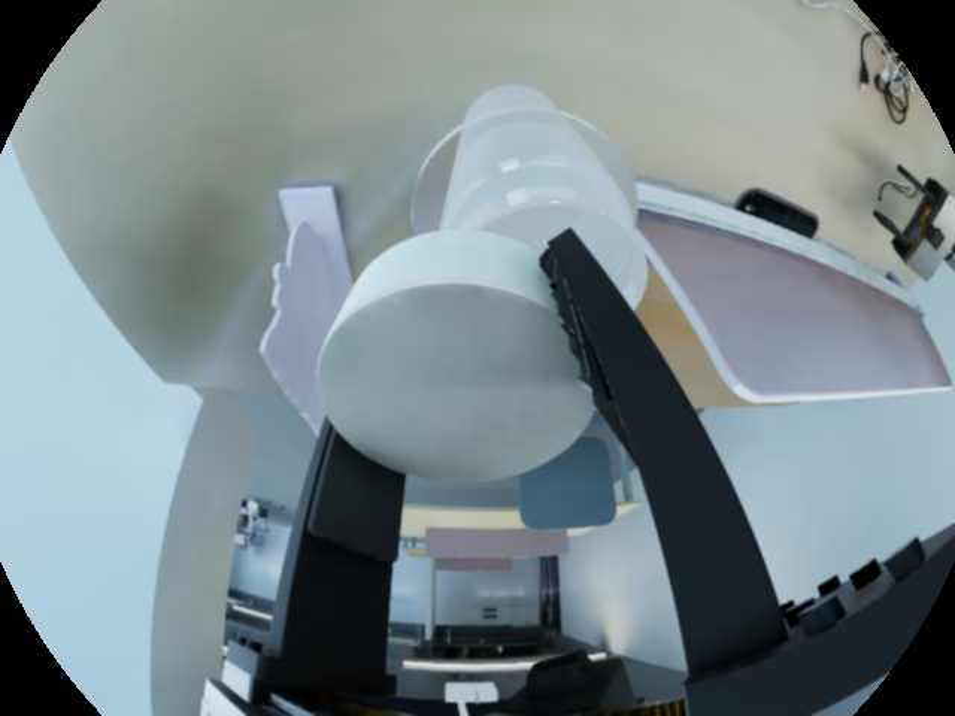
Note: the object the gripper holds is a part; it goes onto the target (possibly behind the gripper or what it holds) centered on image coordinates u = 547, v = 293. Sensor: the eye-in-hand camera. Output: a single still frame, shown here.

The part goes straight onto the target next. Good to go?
No. Tilt the part's rear end 13.2 degrees farther from the camera, pivoting on its leading end. Shift the part 26.7 mm right and 3.5 mm closer to the camera. Then slide it straight on.
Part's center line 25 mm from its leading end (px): (458, 407)
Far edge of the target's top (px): (544, 356)
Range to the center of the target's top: 11.1 cm
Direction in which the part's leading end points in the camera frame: [-0.01, -0.65, 0.76]
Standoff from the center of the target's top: 14.3 mm
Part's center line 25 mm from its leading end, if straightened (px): (459, 420)
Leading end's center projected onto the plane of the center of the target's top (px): (462, 307)
